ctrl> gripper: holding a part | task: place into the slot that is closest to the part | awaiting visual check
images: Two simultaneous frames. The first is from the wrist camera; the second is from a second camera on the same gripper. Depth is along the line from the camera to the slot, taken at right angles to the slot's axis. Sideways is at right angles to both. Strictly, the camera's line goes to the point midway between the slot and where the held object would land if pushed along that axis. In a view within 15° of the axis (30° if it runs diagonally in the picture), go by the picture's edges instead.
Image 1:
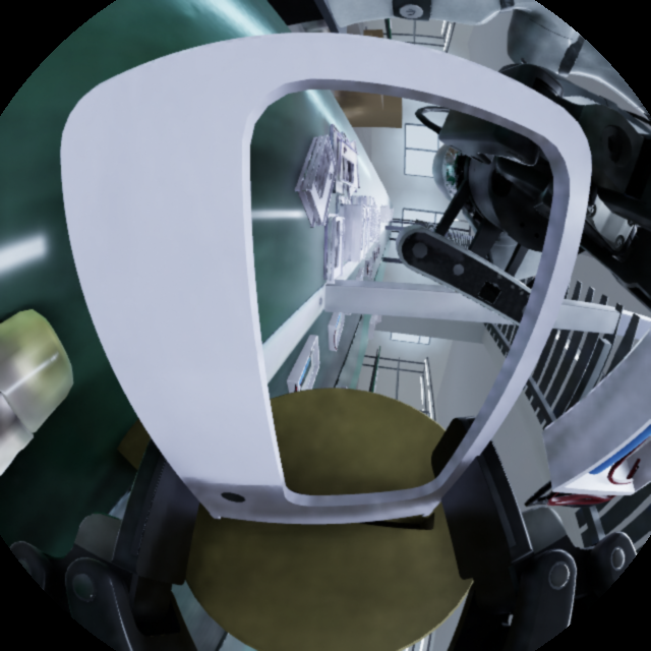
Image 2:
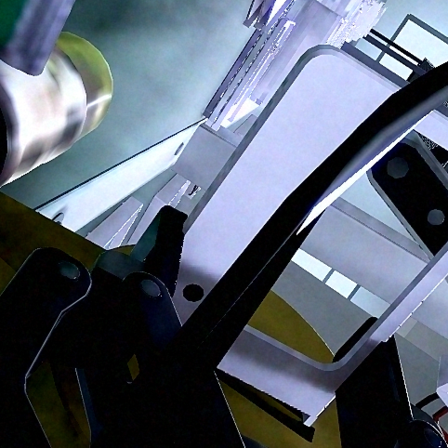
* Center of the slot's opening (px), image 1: (329, 508)
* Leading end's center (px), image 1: (321, 519)
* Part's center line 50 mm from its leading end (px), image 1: (327, 420)
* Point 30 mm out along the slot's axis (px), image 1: (326, 473)
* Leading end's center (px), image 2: (215, 372)
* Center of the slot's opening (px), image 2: (219, 370)
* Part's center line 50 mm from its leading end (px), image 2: (313, 250)
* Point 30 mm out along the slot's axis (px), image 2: (269, 303)
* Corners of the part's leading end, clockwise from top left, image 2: (117, 316), (307, 414), (309, 426), (114, 327)
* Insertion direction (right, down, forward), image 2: [-0.47, 0.76, 0.45]
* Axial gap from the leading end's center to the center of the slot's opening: 2.5 mm
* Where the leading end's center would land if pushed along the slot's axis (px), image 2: (211, 378)
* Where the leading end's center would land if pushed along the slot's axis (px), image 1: (322, 520)
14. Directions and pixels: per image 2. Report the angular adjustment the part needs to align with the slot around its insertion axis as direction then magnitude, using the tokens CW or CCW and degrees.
CW 15.6
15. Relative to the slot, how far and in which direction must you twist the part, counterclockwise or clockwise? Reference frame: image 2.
Twist it 15.6° clockwise.
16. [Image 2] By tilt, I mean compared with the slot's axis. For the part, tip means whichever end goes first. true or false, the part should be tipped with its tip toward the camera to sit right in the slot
false
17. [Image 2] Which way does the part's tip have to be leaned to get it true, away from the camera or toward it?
Away
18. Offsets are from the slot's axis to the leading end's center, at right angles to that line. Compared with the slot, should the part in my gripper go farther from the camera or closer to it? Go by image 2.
It should go farther from the camera.
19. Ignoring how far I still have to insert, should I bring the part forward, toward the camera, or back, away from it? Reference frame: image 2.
I should bring it back.
